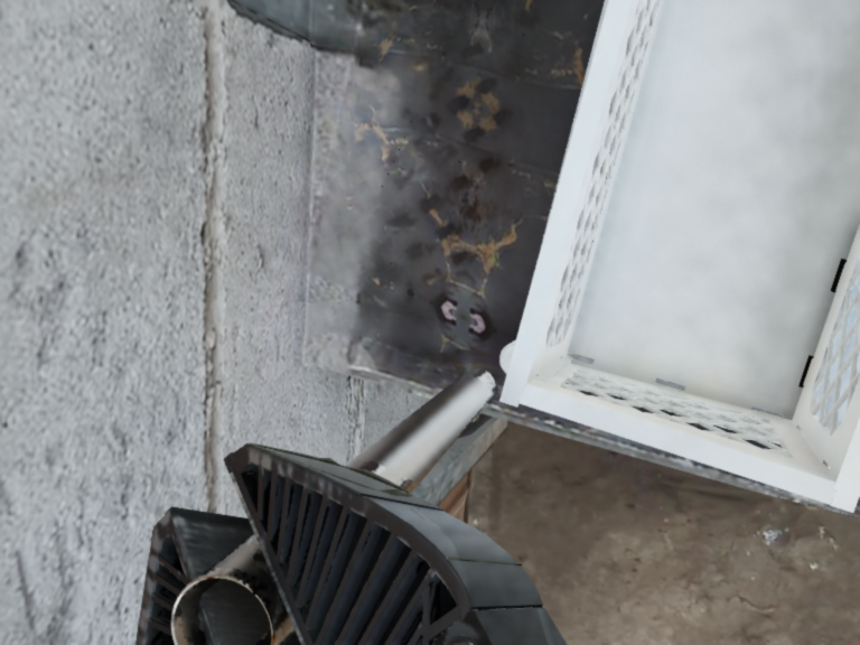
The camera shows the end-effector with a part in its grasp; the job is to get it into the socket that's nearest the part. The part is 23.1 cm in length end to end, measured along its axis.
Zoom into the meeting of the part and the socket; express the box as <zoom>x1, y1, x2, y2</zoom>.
<zoom>420, 300, 570, 450</zoom>
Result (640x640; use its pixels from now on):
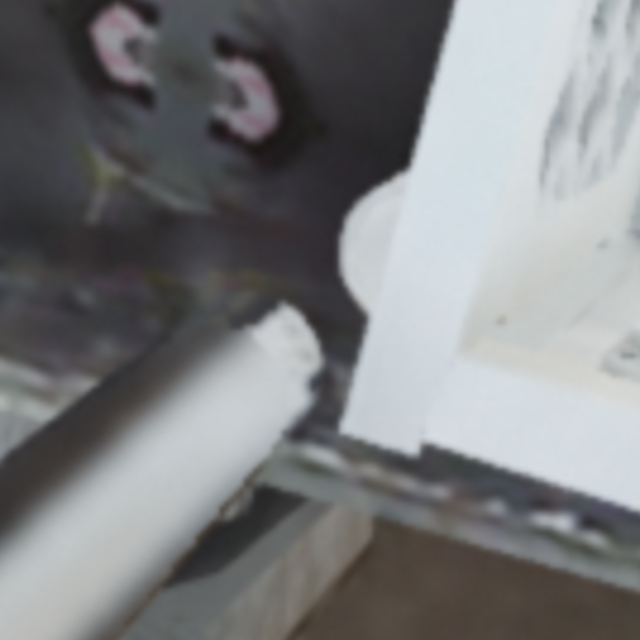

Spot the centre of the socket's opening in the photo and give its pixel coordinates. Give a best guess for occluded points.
[413, 256]

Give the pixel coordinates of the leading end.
[245, 367]

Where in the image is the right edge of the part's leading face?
[322, 370]

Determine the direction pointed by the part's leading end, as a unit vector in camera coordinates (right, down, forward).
[0.21, -0.06, 0.98]

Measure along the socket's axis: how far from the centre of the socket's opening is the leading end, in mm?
Unclear from nearly end-on: roughly 70 to 115 mm. A side view would help.

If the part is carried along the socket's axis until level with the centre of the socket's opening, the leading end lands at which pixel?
[433, 241]

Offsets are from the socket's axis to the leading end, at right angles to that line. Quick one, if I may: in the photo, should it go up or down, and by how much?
Down, 2.0 mm

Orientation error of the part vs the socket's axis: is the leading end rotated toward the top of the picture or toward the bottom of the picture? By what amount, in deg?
1° down

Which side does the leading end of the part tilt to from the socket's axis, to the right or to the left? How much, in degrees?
5° left
